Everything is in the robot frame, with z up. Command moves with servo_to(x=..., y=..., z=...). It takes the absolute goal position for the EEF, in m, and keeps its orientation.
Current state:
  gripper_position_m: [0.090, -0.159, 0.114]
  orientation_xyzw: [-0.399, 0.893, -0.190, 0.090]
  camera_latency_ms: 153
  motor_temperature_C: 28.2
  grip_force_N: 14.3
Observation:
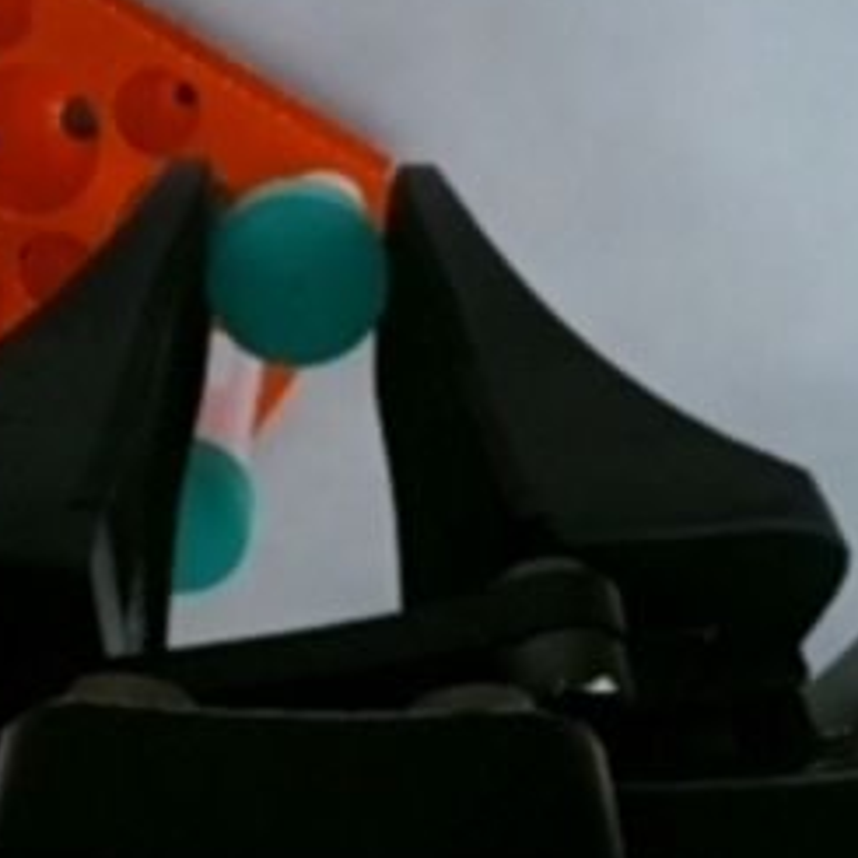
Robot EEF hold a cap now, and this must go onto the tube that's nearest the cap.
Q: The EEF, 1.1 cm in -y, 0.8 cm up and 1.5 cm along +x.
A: servo_to(x=0.105, y=-0.170, z=0.122)
